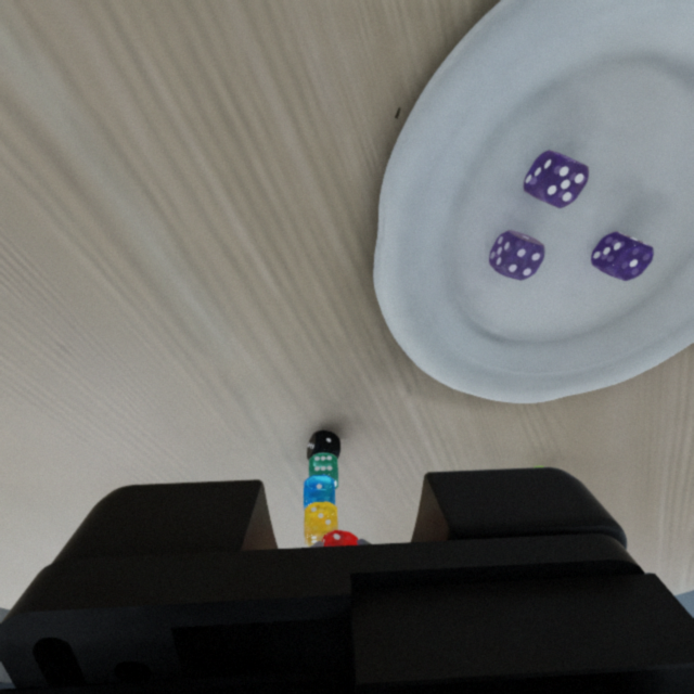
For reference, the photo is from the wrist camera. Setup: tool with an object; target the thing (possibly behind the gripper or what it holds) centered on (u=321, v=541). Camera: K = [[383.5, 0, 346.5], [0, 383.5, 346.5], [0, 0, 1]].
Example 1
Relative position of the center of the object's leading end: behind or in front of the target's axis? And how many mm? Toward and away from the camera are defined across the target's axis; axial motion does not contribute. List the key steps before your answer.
Leading end at (338, 542), target at (321, 541)
Gap along the axis ≈ 4.1 mm
Pushed straight on, it lands at (338, 532)
Its miss has a component of 8.2 px toward the viewer
Scale that way ≈ 1.33 px/mm
Offset = 8.2 / 1.33 = 6.2 mm
So: In front, 6.2 mm

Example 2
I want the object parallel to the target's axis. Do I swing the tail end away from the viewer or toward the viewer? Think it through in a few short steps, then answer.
Leading end at (338, 542)
10 mm back along its center line: (339, 565)
If it were straight, that would be at (340, 568)
The difference has a component of 2.9 px toward the viewer
At about 1.34 px/mm, that's 2.9 / 1.34 = 2.2 mm
Its tail end leans asin(2.2 / 10) = 13° that way, so its leading end points away from the viewer
So: Away

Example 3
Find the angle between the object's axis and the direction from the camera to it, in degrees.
49 degrees

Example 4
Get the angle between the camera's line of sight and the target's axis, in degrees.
61 degrees
